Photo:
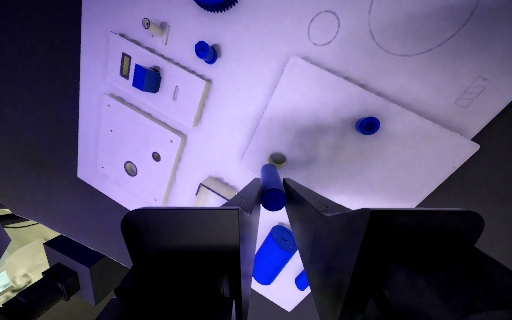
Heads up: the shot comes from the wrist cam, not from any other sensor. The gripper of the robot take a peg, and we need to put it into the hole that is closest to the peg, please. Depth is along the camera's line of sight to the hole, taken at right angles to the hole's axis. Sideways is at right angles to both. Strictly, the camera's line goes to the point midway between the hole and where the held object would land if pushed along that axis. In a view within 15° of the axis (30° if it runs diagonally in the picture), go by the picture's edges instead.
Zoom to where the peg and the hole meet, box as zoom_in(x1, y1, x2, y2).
zoom_in(210, 120, 310, 220)
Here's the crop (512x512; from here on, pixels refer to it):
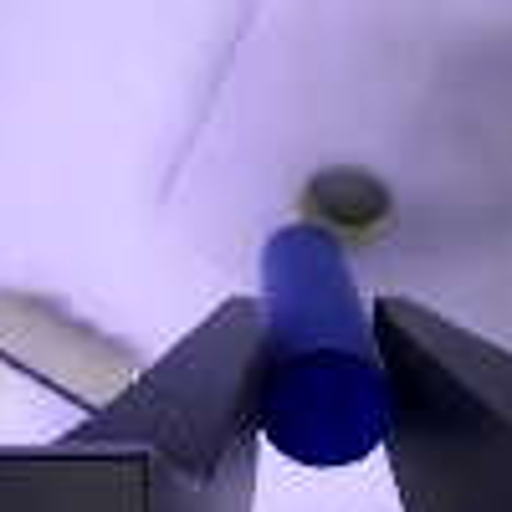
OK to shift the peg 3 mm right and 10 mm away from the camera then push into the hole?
No. That move goes the wrong way. Tilt the peg's back end 11.6° left and 4.6° away from the camera, pivoting on its leading end. Shift the peg 3 mm right and 10 mm toward the camera. Then slide it straight in.
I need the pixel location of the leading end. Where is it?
[302, 264]
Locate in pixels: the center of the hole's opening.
[343, 207]
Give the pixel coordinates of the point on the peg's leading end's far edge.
[286, 303]
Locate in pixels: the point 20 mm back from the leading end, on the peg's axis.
[310, 309]
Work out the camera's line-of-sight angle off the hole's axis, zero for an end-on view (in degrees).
17.2
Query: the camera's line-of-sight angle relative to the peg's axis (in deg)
20.7
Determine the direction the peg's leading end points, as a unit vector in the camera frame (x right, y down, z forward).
[0.03, -0.28, 0.96]
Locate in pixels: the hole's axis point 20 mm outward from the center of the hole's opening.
[329, 241]
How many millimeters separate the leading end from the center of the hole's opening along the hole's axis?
Unclear at this size: probably 7 to 22 mm. A closer look would help.
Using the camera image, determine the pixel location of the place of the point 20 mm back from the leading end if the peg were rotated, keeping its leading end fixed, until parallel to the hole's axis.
[281, 308]
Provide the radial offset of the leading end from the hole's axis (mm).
10
